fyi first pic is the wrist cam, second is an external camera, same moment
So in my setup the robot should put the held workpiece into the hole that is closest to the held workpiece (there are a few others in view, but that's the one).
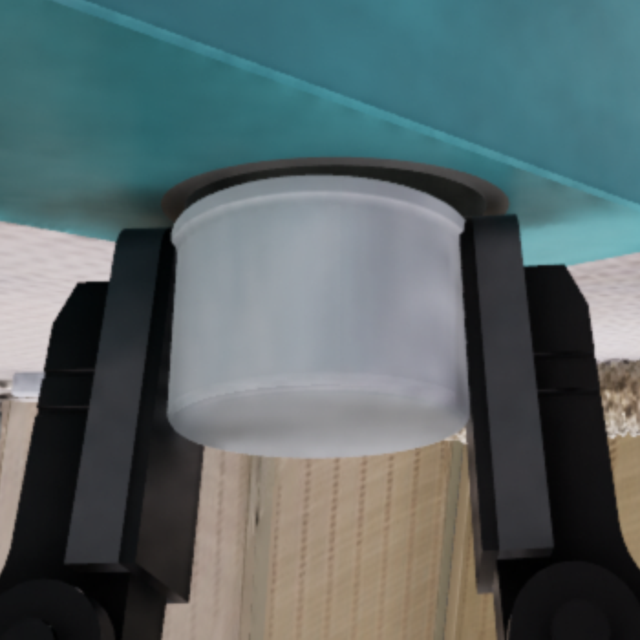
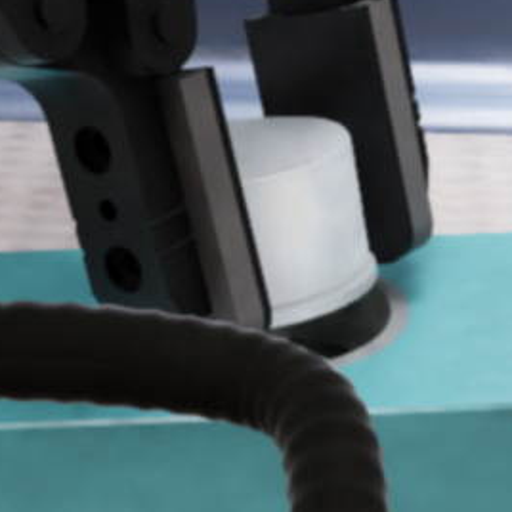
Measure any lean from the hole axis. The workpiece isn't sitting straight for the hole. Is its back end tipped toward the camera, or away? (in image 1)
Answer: Toward
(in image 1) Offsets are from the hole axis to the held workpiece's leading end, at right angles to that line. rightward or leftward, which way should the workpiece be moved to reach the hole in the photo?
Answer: rightward
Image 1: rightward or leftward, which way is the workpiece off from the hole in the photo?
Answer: leftward
